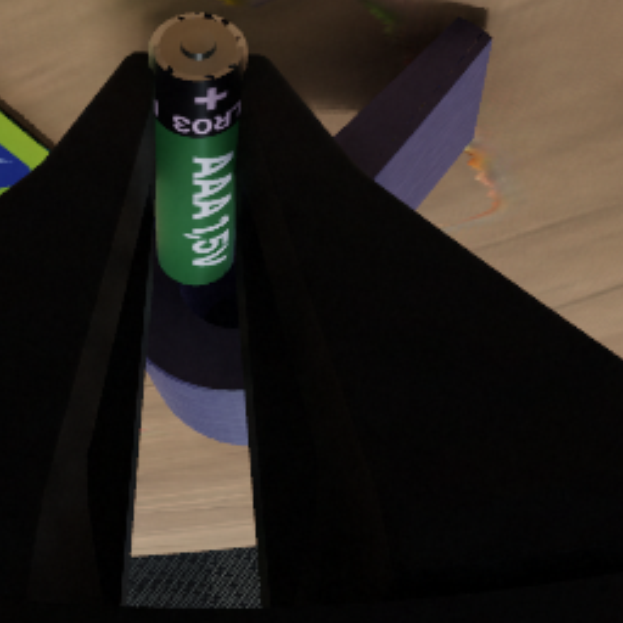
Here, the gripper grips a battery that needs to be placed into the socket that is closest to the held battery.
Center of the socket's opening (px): [236, 274]
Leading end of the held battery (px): [195, 254]
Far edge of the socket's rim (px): [222, 224]
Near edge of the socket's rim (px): [251, 326]
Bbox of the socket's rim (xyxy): [178, 223, 294, 327]
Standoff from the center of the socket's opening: 4 mm
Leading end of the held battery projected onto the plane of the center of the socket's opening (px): [198, 264]
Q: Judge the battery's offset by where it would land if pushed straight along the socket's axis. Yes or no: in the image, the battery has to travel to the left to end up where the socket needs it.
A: No
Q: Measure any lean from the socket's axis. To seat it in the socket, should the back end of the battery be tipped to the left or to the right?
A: left
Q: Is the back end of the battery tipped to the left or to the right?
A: right
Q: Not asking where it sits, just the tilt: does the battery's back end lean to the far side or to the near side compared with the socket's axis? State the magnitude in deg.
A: Far side, 5 deg
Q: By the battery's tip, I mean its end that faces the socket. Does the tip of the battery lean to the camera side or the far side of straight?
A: It leans to the camera side, by 5°.
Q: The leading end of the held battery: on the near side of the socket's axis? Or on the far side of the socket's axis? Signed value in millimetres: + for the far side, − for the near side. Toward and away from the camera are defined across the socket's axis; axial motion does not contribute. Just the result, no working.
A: +3
